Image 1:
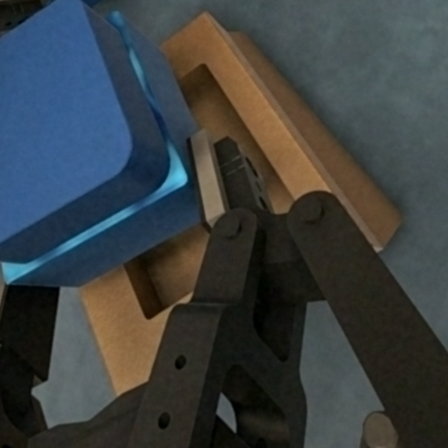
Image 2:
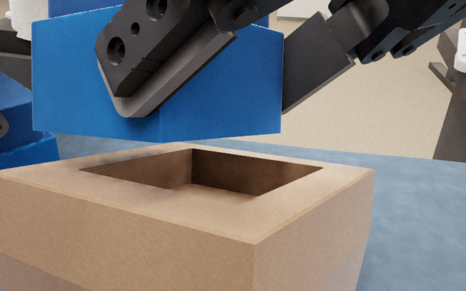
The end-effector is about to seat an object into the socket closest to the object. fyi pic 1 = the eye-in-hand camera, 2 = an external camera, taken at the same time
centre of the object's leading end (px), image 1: [122, 160]
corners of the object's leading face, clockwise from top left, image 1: [35, 128], [162, 49], [234, 203], [75, 289]
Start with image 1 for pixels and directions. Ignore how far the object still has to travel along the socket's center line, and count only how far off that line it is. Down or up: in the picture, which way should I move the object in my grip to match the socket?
down
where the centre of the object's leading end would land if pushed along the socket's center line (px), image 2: [161, 167]
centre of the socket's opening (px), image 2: [208, 168]
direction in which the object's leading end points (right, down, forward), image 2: [-0.02, 1.00, 0.10]
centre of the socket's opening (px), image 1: [177, 182]
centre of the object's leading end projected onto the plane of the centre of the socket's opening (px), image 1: [139, 166]
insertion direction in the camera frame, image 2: [-0.04, 0.99, 0.15]
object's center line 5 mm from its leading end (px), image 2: [161, 117]
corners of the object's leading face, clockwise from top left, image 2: [30, 130], [163, 125], [282, 133], [159, 143]
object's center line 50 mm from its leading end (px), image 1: [39, 124]
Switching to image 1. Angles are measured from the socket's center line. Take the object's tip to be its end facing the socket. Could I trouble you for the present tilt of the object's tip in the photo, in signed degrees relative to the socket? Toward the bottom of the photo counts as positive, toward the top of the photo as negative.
+3°
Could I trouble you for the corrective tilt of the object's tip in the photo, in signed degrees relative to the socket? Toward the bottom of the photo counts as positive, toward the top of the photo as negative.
-3°
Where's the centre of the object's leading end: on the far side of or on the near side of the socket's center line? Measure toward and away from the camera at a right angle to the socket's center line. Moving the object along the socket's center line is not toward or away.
far side
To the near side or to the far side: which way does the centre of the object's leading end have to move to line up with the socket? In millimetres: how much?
near side, 17.3 mm
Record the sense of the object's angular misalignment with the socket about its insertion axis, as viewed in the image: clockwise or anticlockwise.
clockwise
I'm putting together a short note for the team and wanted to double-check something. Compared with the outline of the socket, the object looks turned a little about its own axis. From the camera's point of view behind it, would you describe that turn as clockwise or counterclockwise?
Clockwise
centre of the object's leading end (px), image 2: [161, 131]
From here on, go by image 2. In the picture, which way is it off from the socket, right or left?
left
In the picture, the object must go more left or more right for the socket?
More right
